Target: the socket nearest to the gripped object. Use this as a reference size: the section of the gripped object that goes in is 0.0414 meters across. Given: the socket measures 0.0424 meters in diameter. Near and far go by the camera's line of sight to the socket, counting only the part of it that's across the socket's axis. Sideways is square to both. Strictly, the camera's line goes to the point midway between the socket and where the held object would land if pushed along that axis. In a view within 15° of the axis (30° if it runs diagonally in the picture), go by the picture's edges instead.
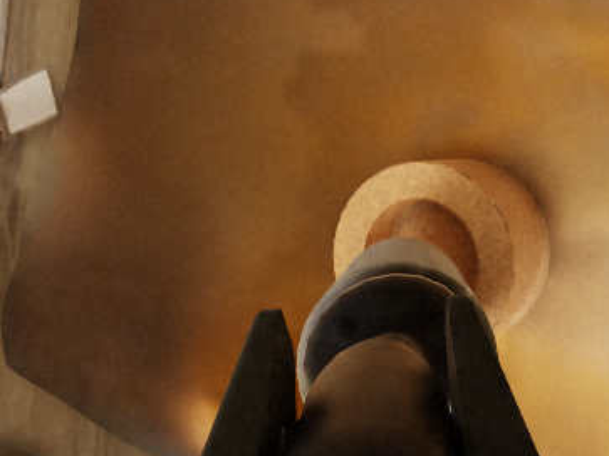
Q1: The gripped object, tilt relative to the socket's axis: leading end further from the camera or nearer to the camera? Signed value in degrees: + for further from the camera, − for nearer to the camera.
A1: +26

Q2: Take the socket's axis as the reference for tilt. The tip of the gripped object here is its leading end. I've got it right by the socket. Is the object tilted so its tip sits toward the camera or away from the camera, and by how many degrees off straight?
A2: Tip away from the camera, 26°

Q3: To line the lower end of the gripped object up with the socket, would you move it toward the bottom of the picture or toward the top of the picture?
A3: Up

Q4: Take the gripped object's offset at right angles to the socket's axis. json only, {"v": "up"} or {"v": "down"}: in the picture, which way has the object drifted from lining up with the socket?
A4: {"v": "down"}

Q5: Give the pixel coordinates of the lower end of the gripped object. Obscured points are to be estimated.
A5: (402, 301)

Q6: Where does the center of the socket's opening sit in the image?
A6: (419, 261)

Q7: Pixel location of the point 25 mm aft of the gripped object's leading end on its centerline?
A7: (404, 314)

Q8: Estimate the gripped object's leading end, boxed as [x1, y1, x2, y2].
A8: [338, 236, 467, 367]

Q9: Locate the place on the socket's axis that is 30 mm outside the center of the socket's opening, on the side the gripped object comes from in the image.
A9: (376, 274)

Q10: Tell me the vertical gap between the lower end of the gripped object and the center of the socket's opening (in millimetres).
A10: 14.0

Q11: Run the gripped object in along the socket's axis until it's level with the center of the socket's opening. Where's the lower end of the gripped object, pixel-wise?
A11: (421, 294)

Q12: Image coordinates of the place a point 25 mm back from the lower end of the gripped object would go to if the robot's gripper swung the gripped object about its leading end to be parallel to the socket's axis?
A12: (364, 316)
